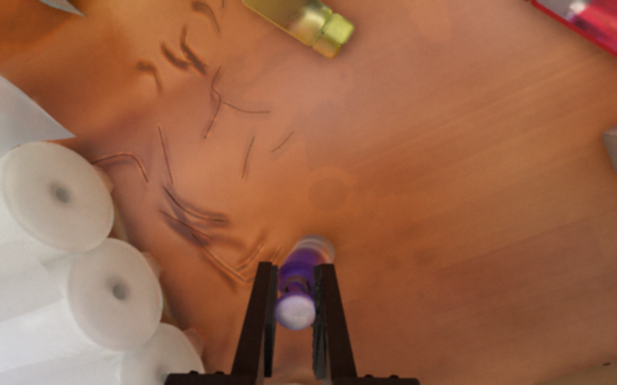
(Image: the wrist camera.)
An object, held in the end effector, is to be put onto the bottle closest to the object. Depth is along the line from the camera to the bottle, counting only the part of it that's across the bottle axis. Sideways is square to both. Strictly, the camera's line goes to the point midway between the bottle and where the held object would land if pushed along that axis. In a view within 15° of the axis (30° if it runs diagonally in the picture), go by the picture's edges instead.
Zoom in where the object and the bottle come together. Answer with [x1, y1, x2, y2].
[250, 240, 350, 340]
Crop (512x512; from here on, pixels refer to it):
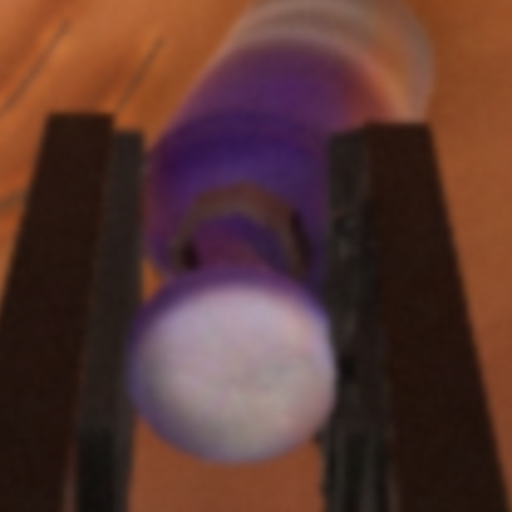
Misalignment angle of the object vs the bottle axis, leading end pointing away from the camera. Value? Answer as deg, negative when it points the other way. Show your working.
Leading end at (233, 342)
10 mm back along its center line: (232, 404)
If it were straight, that would be at (206, 405)
The difference has a component of 10.4 px nearer to the camera
At about 10.41 px/mm, that's 10.4 / 10.41 = 1.0 mm
Its back end leans asin(1.0 / 10) = 6° that way, so its leading end points further from the camera
Final answer: 6
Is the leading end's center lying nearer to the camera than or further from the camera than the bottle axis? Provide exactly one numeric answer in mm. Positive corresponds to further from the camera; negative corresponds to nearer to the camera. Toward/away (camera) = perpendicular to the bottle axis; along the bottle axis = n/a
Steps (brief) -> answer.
Leading end at (233, 342), bottle at (235, 263)
Gap along the axis ≈ 18.6 mm
Pushed straight on, it lands at (277, 240)
Its miss has a component of 38.2 px nearer to the camera
Scale that way ≈ 9.22 px/mm
Offset = 38.2 / 9.22 = 4.1 mm
Final answer: -4.1
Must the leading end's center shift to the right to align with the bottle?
no
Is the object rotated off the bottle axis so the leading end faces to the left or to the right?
left
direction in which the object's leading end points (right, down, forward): [-0.02, -0.25, 0.97]
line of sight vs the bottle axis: 31°
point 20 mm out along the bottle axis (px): (183, 374)
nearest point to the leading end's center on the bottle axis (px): (187, 365)
